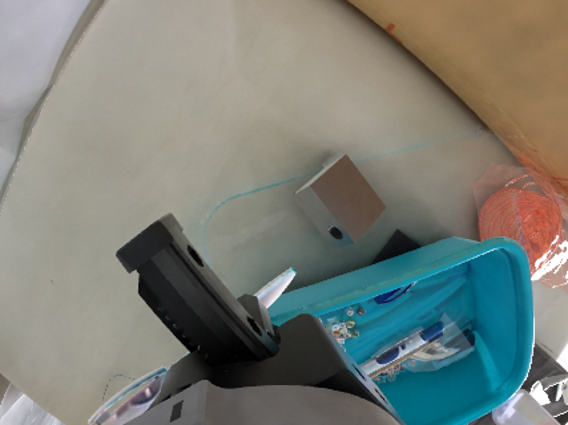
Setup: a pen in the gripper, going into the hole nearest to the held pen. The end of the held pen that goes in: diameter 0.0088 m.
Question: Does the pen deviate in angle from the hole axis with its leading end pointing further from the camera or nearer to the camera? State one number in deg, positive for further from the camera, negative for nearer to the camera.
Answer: -2

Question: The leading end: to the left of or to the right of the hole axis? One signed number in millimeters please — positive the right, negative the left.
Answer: -1.6

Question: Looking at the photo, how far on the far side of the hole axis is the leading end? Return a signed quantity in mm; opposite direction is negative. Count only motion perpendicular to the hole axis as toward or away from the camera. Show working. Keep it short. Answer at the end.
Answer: Leading end at (294, 269), hole at (335, 232)
Gap along the axis ≈ 33.5 mm
Pushed straight in, it lands at (335, 228)
Its miss has a component of 3.0 px nearer to the camera
Scale that way ≈ 0.92 px/mm
Offset = 3.0 / 0.92 = 3.3 mm
Answer: -3.3

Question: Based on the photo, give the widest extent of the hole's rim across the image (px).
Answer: 18 px

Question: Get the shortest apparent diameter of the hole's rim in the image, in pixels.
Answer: 9 px

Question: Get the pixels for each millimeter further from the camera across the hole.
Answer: 0.9

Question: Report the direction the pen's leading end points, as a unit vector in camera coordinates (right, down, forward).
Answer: [0.68, -0.54, 0.50]
